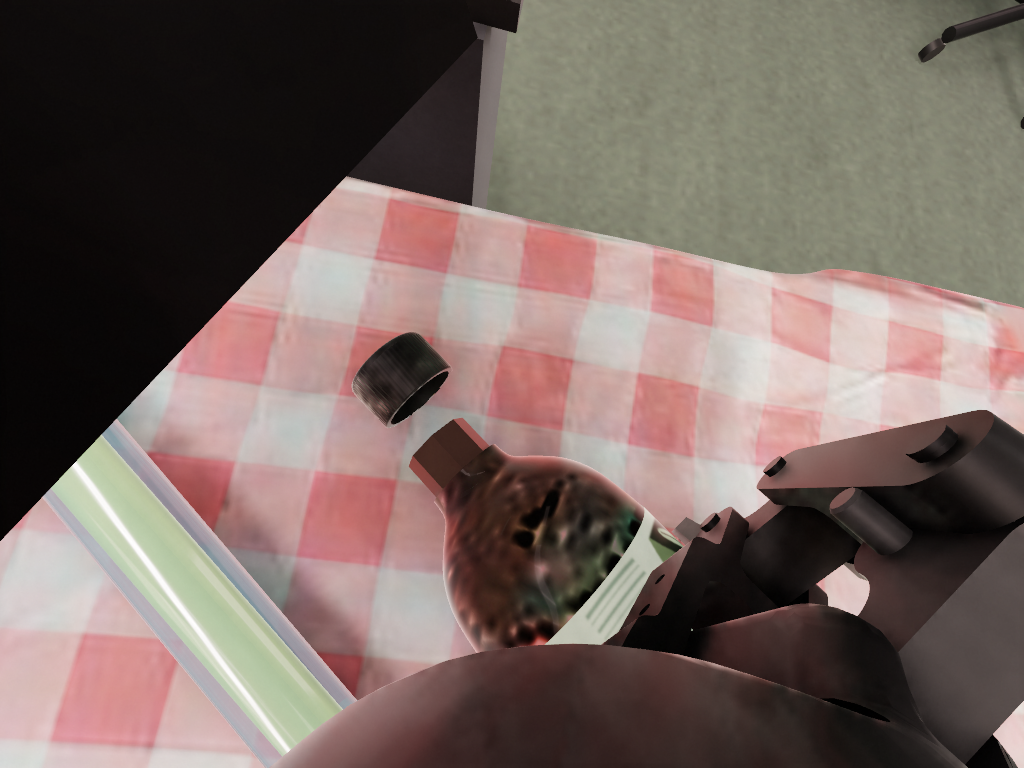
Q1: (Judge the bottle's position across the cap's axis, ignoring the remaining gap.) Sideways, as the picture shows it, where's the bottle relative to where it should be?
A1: Too far left

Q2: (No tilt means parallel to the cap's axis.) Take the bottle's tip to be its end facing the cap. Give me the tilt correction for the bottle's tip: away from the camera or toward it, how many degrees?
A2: Toward the camera, 6°

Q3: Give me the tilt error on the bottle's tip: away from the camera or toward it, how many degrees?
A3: Away from the camera, 6°

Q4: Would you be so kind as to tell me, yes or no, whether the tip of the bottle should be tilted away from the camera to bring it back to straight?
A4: No

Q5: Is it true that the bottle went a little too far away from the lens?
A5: Yes

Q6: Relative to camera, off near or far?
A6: Far

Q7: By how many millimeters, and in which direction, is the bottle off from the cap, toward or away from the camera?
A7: 4.0 mm away from the camera
